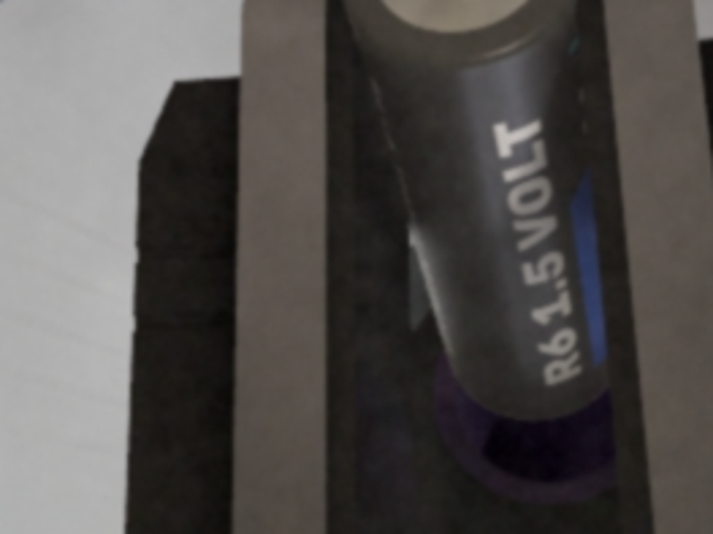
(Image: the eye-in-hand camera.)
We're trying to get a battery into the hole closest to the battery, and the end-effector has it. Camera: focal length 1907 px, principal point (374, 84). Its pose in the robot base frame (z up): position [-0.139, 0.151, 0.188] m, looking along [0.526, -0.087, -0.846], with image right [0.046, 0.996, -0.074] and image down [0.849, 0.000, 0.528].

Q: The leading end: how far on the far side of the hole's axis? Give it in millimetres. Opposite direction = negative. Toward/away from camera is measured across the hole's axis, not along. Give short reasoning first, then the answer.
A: Leading end at (536, 341), hole at (548, 389)
Gap along the axis ≈ 4.7 mm
Pushed straight in, it lands at (540, 362)
Its miss has a component of 28.8 px to the far side
Scale that way ≈ 11.96 px/mm
Offset = 28.8 / 11.96 = 2.4 mm
Final answer: 2.4
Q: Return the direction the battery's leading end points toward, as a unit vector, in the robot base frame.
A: [0.91, 0.09, -0.40]
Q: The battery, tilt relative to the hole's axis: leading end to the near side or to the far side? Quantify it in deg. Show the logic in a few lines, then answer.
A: If it were straight, the battery would be seen about 21° from end-on
It's seen about 27° from end-on
Its tail end leans 27 - 21 = 6° to the far side, so its leading end points to the near side
Final answer: Near side, 6 degrees
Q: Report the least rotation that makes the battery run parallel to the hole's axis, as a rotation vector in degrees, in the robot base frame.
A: [-1, 6, -1]
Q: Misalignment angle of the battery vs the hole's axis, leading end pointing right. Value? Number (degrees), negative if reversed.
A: 1
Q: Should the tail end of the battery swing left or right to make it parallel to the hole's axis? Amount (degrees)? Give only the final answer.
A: Right, 1 degree
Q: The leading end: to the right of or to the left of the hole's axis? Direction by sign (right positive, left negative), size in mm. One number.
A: -0.3
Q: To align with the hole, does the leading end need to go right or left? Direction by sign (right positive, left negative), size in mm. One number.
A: 0.3
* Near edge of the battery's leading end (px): (551, 423)
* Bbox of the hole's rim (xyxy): [455, 302, 643, 482]
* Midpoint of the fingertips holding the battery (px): (485, 121)
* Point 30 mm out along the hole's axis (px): (521, 239)
